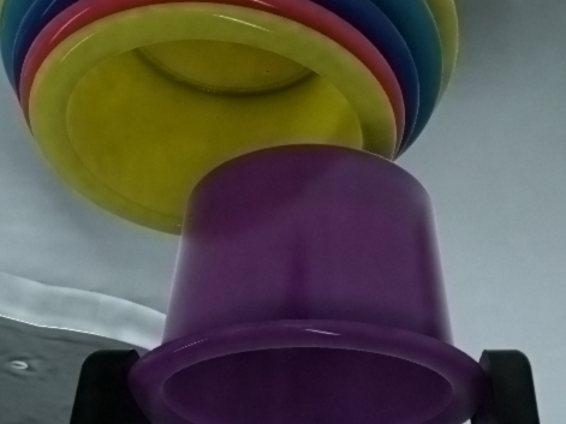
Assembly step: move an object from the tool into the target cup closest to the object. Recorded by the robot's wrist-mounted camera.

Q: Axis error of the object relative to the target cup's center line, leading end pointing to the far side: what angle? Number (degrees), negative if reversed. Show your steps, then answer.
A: Leading end at [310, 210]
30 mm back along its center line: [308, 355]
If it were straight, that would be at [309, 355]
The difference has a component of 0.5 px to the far side
At about 2.35 px/mm, that's 0.5 / 2.35 = 0.2 mm
Its tail end leans asin(0.2 / 30) = 0° that way
So: 0
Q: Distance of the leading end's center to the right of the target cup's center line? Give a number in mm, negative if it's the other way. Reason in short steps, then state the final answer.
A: Leading end at [310, 210], target cup at [216, 152]
Gap along the axis ≈ 2.8 mm
Pushed straight in, it lands at [311, 198]
Its miss has a component of 96.6 px right
Scale that way ≈ 5.29 px/mm
Offset = 96.6 / 5.29 = 18.3 mm
So: +18.3
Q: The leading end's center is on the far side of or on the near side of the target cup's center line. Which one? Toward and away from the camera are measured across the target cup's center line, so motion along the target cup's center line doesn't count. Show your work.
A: Leading end at [310, 210], target cup at [216, 152]
Gap along the axis ≈ 2.8 mm
Pushed straight in, it lands at [311, 198]
Its miss has a component of 41.3 px to the far side
Scale that way ≈ 3.12 px/mm
Offset = 41.3 / 3.12 = 13.2 mm
So: Far side
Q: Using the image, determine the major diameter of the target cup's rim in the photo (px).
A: 307
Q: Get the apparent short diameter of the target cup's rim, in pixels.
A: 187
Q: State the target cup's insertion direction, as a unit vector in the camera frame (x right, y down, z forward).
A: [-0.01, -0.81, 0.58]
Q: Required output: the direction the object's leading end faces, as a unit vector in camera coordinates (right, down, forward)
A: [-0.01, -0.82, 0.58]
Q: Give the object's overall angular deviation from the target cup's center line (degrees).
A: 0
